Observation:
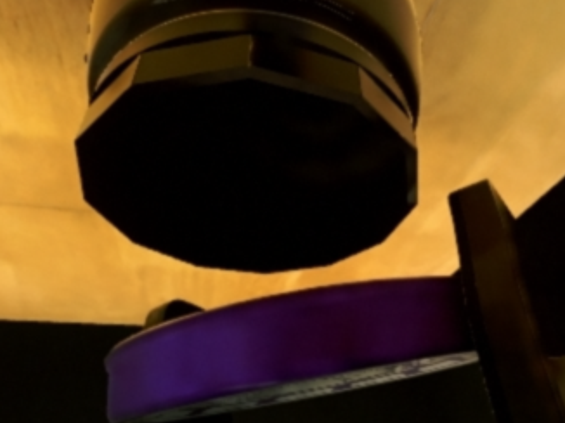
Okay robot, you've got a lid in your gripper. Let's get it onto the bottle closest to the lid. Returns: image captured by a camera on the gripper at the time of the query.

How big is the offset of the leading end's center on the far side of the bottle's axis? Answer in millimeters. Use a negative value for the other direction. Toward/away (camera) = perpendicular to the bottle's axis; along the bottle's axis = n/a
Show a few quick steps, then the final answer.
Leading end at (315, 334), bottle at (260, 202)
Gap along the axis ≈ 20.7 mm
Pushed straight on, it lands at (312, 236)
Its miss has a component of 33.7 px away from the camera
Scale that way ≈ 2.77 px/mm
Offset = 33.7 / 2.77 = 12.2 mm
=> 12.2

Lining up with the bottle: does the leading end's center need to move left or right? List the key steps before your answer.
Leading end at (315, 334), bottle at (260, 202)
Gap along the axis ≈ 20.7 mm
Pushed straight on, it lands at (312, 236)
Its miss has a component of 52.0 px right
Scale that way ≈ 5.14 px/mm
Offset = 52.0 / 5.14 = 10.1 mm
=> left

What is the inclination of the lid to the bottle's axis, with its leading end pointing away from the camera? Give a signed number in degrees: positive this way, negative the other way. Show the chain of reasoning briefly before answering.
If it were straight, the lid would be seen about 72° from end-on
It's seen about 81° from end-on
Its rear end leans 81 - 72 = 9° away from the camera, so its leading end points toward the camera
=> -9

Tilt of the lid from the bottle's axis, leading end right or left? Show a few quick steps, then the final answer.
Leading end at (315, 334)
10 mm back along its center line: (324, 393)
If it were straight, that would be at (317, 393)
The difference has a component of 7.3 px right
At about 5.87 px/mm, that's 7.3 / 5.87 = 1.2 mm
Its rear end leans asin(1.2 / 10) = 7° that way, so its leading end points left
=> left
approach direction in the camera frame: [-0.07, -0.82, 0.57]
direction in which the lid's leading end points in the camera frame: [-0.18, -0.89, 0.42]
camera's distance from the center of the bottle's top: 7.9 cm
